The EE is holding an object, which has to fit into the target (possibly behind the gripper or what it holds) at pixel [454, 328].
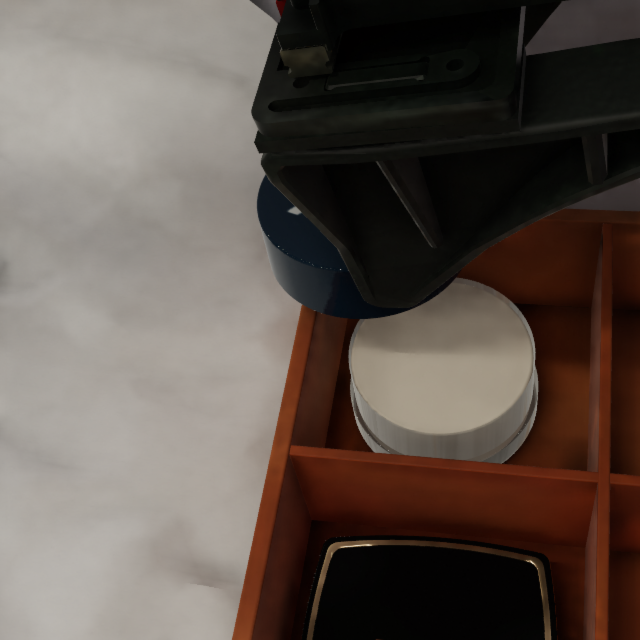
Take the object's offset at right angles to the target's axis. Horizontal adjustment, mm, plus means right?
21.5 mm
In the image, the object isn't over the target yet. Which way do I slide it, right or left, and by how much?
Right, 21.5 mm
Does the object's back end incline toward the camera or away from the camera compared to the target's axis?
Away
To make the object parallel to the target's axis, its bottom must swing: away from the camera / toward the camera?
Away
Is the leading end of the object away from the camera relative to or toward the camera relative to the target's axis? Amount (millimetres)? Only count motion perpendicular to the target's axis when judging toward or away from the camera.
Away, 24.9 mm
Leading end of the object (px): [368, 240]
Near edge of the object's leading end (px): [374, 318]
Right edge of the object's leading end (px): [470, 228]
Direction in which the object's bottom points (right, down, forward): [0.14, 0.63, 0.77]
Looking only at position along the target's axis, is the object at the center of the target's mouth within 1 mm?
No
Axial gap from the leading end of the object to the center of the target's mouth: 12.8 mm
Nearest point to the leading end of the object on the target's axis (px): [452, 302]
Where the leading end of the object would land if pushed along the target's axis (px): [373, 267]
